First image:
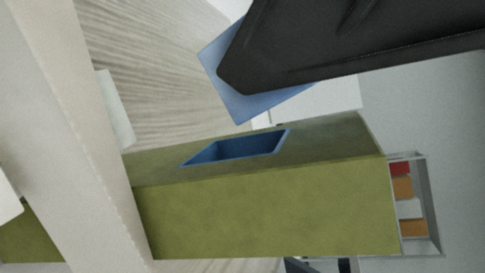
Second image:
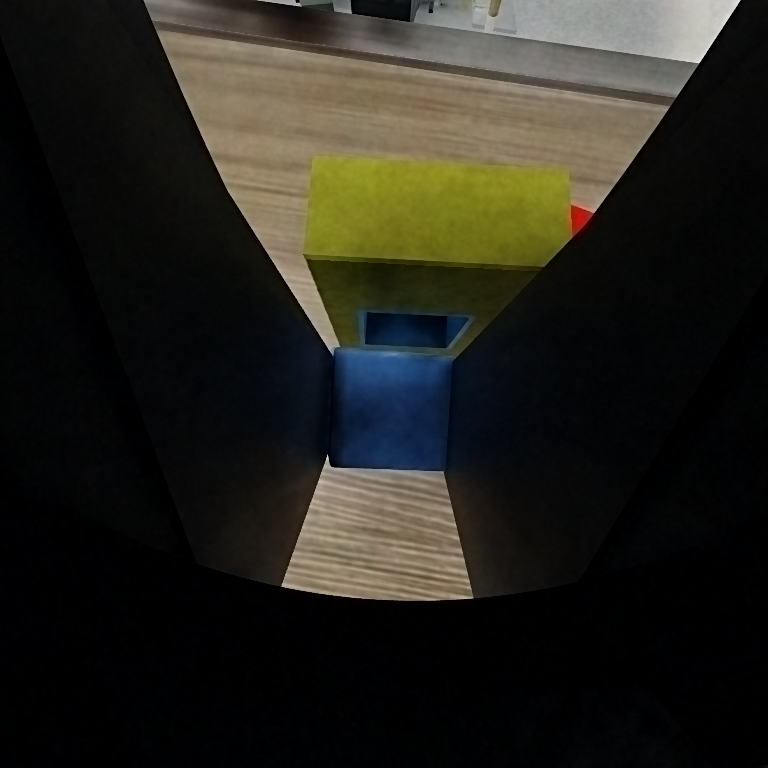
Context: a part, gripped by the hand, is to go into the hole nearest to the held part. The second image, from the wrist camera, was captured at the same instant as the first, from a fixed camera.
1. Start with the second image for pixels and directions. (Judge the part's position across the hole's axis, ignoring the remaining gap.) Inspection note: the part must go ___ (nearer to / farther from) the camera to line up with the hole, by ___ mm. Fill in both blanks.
Farther from, 19.3 mm
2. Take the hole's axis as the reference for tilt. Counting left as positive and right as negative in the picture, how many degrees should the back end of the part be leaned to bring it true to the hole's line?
-2°
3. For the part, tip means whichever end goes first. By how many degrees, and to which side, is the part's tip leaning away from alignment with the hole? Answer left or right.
2 degrees, right
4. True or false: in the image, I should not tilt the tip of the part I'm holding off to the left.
False
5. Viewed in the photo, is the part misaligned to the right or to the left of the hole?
Left
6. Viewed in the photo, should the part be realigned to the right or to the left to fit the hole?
Right
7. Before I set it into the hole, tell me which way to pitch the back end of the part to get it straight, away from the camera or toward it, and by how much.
Toward the camera by 16°
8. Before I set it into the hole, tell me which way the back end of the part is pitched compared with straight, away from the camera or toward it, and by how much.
Away from the camera by 16°
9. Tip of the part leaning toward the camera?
Yes
